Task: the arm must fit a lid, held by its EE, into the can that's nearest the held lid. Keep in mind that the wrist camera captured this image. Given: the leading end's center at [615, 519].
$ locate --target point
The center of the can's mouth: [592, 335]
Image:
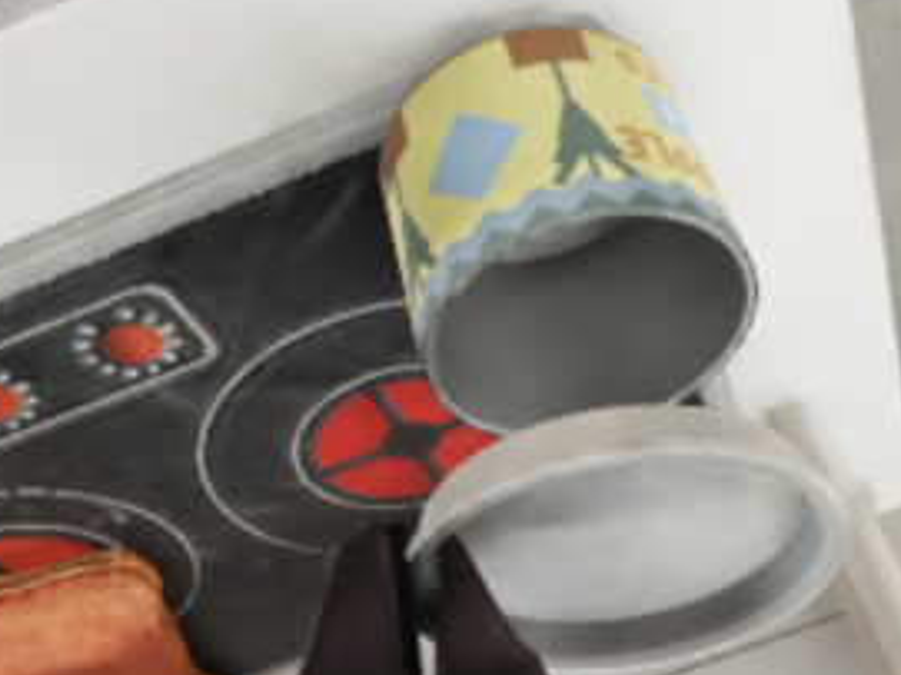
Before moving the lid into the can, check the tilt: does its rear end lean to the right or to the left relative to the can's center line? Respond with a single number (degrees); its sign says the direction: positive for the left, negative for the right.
7
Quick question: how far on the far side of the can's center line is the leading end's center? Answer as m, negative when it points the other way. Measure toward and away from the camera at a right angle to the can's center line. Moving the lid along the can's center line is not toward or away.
-0.0176
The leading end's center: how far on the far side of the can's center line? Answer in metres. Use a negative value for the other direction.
-0.0176
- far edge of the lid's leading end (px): [645, 604]
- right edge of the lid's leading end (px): [810, 478]
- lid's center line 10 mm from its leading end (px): [626, 579]
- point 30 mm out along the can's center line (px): [637, 467]
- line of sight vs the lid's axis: 60°
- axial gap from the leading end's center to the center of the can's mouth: 0.0485 m
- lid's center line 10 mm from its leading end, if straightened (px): [634, 577]
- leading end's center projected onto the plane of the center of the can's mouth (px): [541, 284]
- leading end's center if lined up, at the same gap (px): [669, 562]
